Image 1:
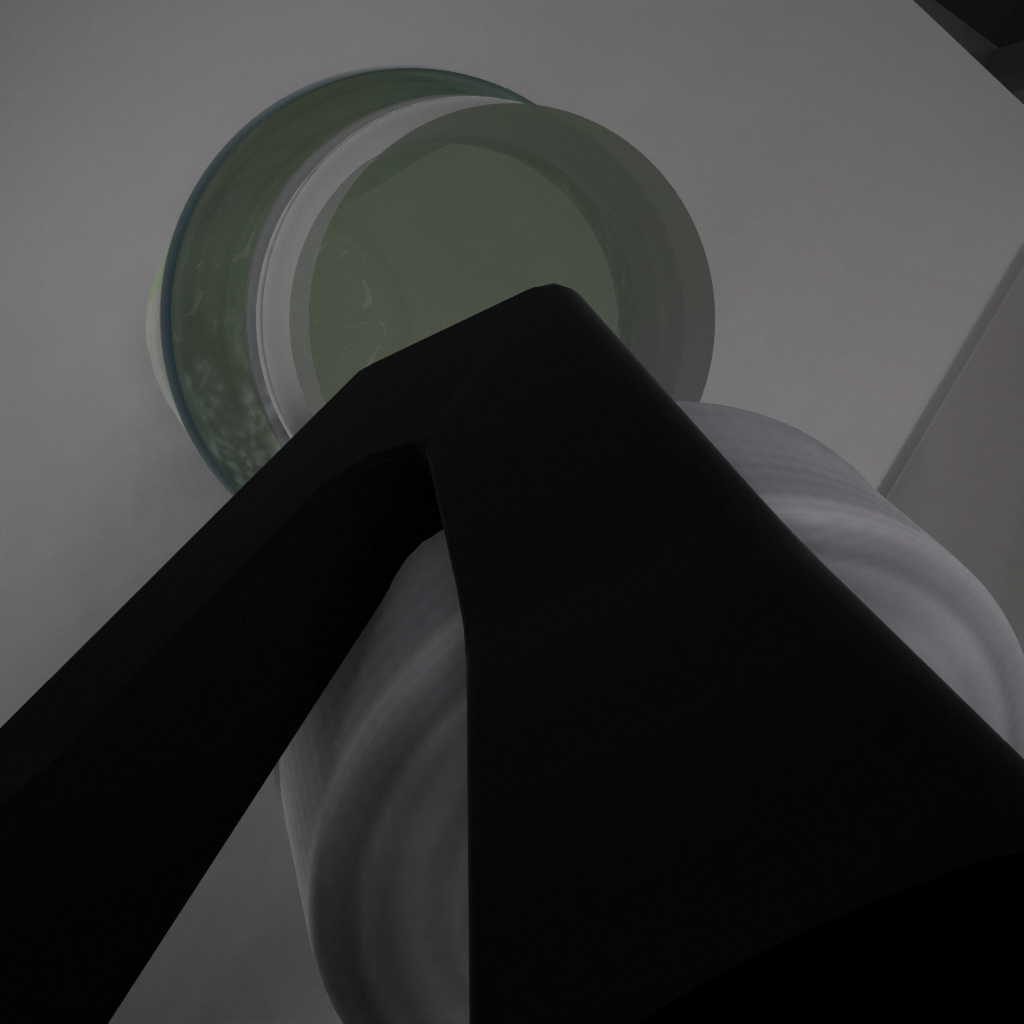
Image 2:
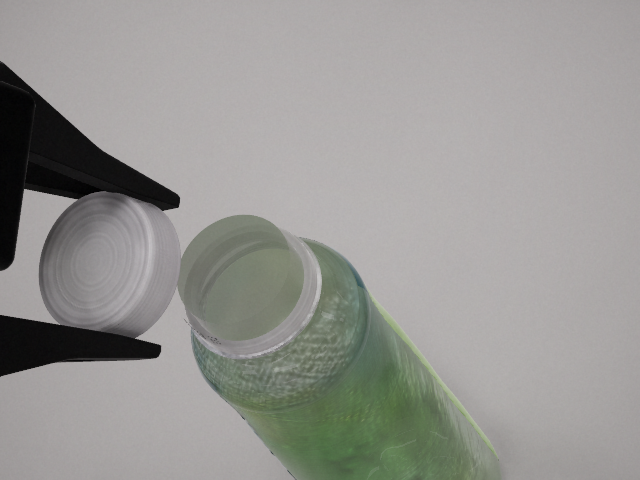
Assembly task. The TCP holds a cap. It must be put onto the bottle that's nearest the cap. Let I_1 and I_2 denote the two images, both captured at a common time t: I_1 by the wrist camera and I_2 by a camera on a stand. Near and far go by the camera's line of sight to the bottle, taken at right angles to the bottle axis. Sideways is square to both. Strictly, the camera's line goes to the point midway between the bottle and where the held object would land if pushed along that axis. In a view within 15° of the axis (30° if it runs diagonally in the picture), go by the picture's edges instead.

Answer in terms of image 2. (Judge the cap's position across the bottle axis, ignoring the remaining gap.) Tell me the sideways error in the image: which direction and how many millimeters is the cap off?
Left, 23 mm

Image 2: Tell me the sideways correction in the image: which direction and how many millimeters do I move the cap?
Right, 23 mm

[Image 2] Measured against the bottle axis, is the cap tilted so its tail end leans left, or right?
left

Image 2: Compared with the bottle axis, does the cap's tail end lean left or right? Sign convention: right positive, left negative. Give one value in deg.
-18
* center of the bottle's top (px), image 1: (522, 324)
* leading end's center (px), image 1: (614, 715)
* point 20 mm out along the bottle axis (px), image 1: (616, 321)
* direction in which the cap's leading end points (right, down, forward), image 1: [-0.27, -0.44, 0.86]
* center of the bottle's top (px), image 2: (232, 268)
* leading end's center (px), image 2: (122, 271)
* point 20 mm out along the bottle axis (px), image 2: (206, 237)
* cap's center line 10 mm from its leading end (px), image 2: (99, 263)
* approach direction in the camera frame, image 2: [0.34, 0.45, 0.83]
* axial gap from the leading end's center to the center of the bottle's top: 29 mm
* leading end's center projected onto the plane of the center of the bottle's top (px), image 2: (164, 315)
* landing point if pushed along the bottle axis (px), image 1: (483, 610)
